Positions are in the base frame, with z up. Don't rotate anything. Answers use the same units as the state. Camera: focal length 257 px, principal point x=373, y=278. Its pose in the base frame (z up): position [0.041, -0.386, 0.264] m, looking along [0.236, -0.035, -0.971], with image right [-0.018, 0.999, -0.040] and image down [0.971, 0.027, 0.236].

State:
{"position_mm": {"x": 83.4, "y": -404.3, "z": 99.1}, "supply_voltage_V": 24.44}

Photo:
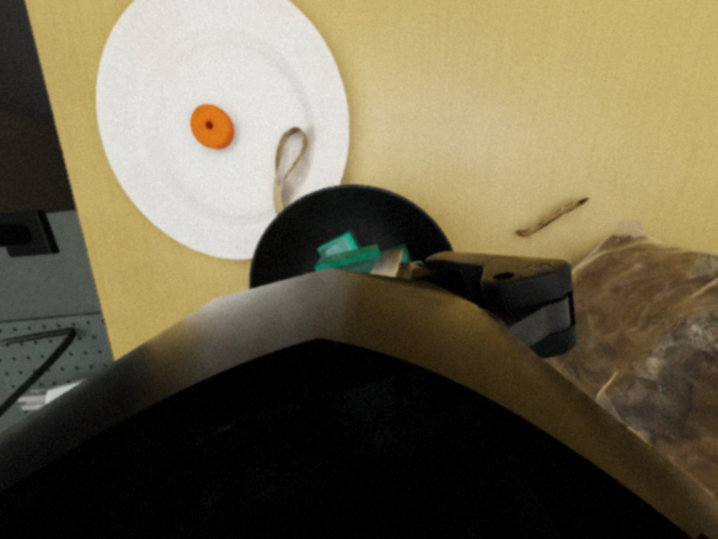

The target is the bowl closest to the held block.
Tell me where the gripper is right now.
{"x": 83.4, "y": -404.3, "z": 99.1}
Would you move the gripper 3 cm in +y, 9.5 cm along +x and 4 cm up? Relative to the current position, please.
{"x": 95.0, "y": 30.0, "z": 40.0}
